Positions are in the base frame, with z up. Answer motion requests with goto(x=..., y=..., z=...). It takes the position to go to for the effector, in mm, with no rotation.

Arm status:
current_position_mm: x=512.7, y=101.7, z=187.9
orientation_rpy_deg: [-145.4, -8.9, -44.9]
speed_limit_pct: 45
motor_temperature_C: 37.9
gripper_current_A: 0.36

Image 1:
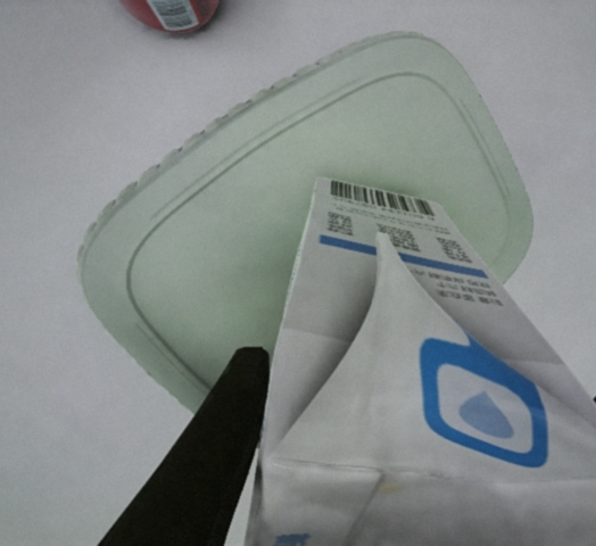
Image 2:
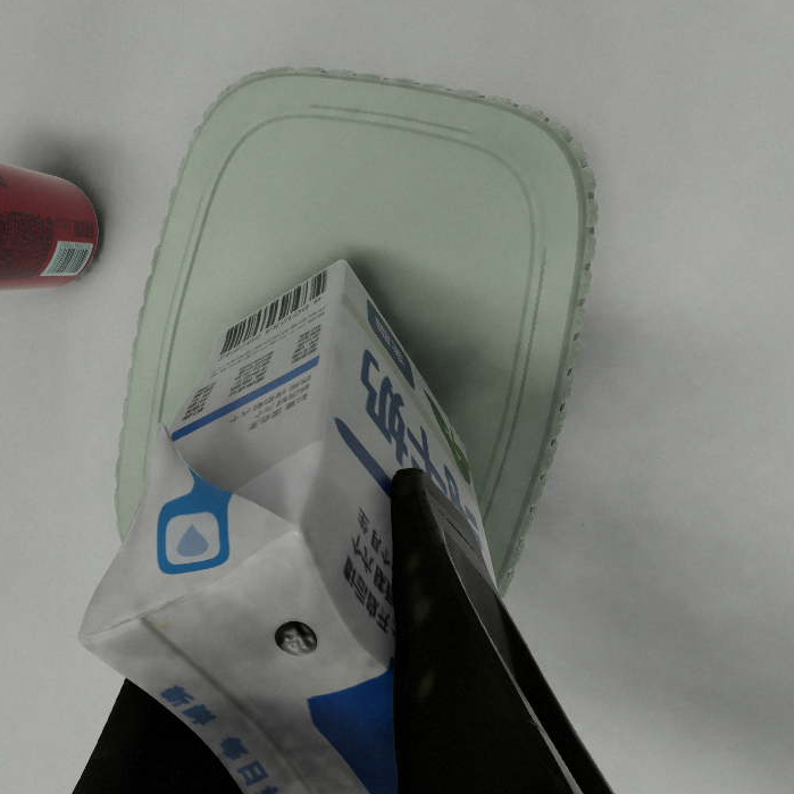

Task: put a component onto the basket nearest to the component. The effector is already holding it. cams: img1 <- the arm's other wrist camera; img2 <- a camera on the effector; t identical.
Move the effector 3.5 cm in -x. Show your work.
Now at x=512.7, y=101.7, z=187.9
Move by x=-35.0, y=0.0, z=0.0
x: 512.7 - 35.0 = 477.7
y: 101.7 + 0.0 = 101.7
z: 187.9 + 0.0 = 187.9
Answer: goto(x=477.7, y=101.7, z=187.9)
